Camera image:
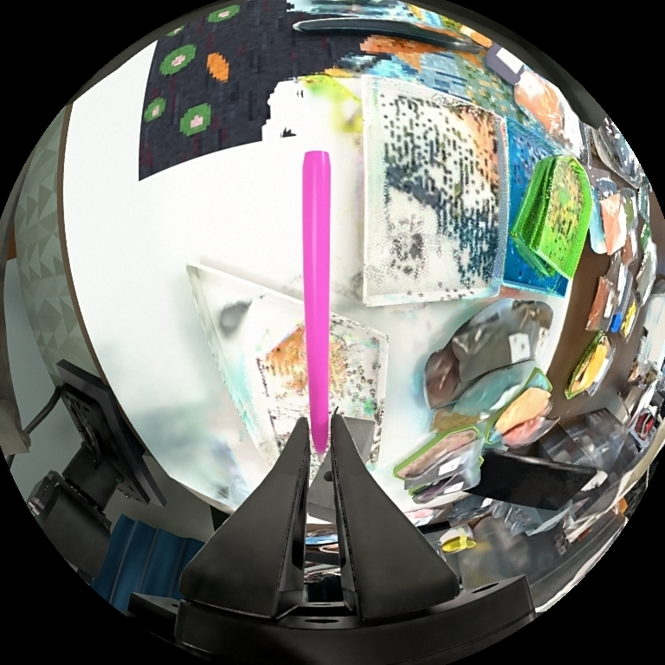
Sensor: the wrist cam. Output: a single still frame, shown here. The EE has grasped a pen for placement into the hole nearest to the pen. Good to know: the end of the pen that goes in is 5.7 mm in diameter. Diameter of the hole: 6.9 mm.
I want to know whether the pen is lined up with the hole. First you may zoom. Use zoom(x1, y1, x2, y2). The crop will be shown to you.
zoom(270, 410, 370, 510)
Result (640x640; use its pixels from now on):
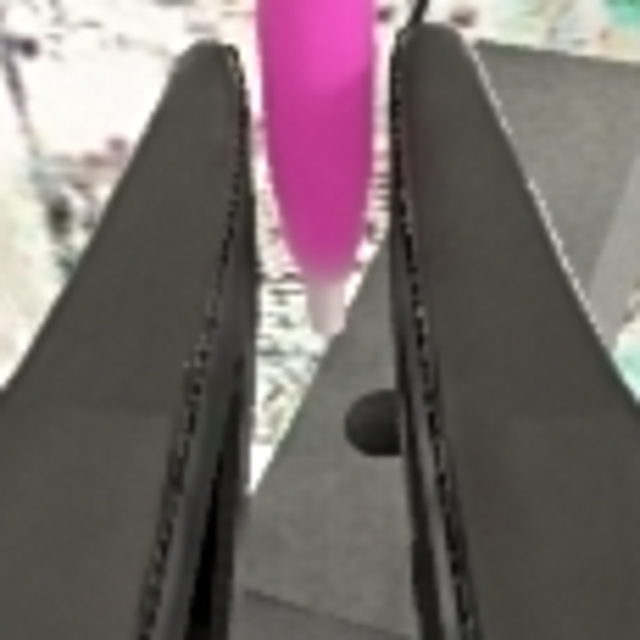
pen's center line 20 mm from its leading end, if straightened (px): [287, 149]
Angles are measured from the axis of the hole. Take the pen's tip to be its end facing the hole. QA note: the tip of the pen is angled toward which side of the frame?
Left
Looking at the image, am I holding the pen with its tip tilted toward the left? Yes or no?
Yes
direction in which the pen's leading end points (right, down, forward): [-0.01, 0.88, 0.48]
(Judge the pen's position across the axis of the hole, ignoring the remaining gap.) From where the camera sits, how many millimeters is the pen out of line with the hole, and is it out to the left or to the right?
3 mm, to the left
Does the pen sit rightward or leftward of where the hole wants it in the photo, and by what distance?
Leftward, 3 mm
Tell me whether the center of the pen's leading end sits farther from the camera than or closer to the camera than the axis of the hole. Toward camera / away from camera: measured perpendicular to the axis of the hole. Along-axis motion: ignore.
farther
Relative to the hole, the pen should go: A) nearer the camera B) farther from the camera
A
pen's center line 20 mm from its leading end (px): [321, 171]
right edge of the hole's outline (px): [429, 414]
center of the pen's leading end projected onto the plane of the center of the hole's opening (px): [347, 409]
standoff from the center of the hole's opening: 13 mm
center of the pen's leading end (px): [326, 321]
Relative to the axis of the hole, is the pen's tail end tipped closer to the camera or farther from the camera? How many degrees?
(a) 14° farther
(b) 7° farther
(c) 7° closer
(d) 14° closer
c
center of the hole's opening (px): [386, 423]
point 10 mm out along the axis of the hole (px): [372, 355]
